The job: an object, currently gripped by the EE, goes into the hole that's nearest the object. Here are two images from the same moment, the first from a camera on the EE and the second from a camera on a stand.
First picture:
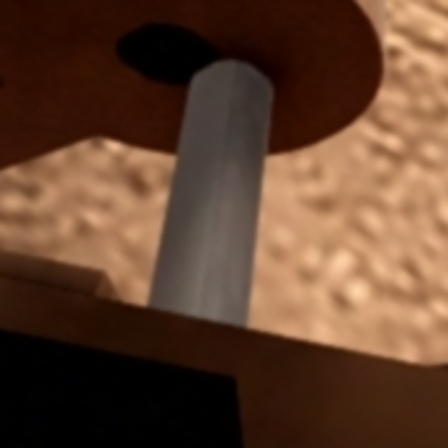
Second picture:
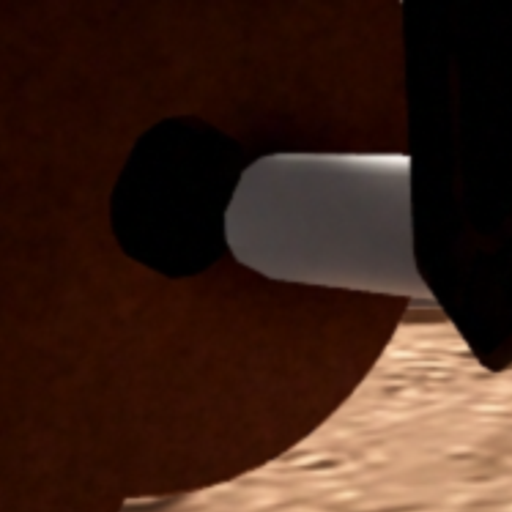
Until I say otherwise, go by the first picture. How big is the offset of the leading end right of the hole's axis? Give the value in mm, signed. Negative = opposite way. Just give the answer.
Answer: 10.3

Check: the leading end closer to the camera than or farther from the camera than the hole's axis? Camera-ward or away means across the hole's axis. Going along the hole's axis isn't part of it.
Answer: Farther

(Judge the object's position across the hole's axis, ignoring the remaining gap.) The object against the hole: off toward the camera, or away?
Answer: away

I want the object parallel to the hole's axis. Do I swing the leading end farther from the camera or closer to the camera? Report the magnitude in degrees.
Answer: 8° closer

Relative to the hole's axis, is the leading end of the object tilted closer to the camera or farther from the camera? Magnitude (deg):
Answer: 8° farther

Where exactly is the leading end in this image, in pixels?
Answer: (231, 88)

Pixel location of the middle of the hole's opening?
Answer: (168, 55)

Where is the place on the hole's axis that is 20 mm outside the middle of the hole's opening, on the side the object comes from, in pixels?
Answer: (138, 187)

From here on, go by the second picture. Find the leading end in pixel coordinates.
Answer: (277, 216)

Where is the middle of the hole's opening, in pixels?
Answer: (182, 197)

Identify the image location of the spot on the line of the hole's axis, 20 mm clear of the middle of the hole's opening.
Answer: (281, 232)

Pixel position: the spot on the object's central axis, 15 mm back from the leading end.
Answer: (352, 222)

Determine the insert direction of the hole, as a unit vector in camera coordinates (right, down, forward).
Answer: [-0.49, -0.30, 0.82]

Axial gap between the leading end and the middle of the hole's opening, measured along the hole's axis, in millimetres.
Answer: 1.0 mm

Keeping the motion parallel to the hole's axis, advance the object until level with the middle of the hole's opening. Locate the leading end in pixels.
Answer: (272, 215)

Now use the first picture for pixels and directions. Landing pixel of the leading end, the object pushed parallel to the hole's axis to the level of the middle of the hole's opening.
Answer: (232, 82)
